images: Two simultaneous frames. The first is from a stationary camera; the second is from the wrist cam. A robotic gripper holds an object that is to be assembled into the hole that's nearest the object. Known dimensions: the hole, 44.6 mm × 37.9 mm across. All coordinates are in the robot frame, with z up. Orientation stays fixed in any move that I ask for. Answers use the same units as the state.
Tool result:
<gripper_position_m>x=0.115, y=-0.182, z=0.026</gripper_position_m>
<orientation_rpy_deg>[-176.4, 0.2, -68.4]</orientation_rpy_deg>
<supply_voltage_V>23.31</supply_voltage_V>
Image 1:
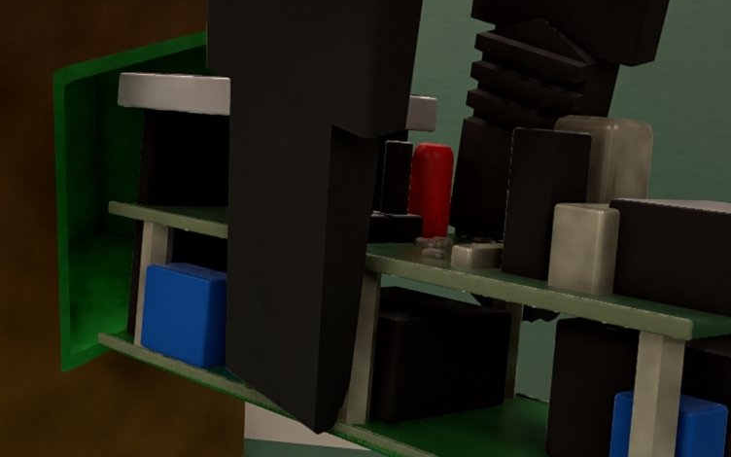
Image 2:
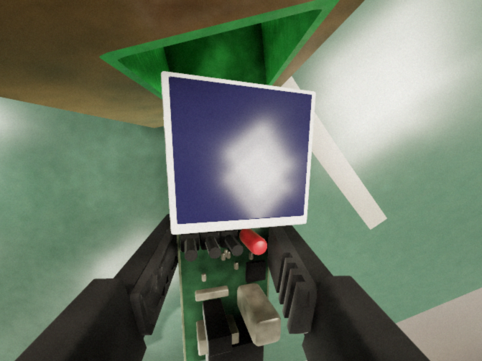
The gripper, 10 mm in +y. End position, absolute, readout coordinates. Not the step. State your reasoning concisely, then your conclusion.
Now at x=0.115, y=-0.182, z=0.026
Move by x=0.000, y=0.010, z=0.000
x: 0.115 + 0.000 = 0.115
y: -0.182 + 0.010 = -0.172
z: 0.026 + 0.000 = 0.026
Final answer: x=0.115, y=-0.172, z=0.026
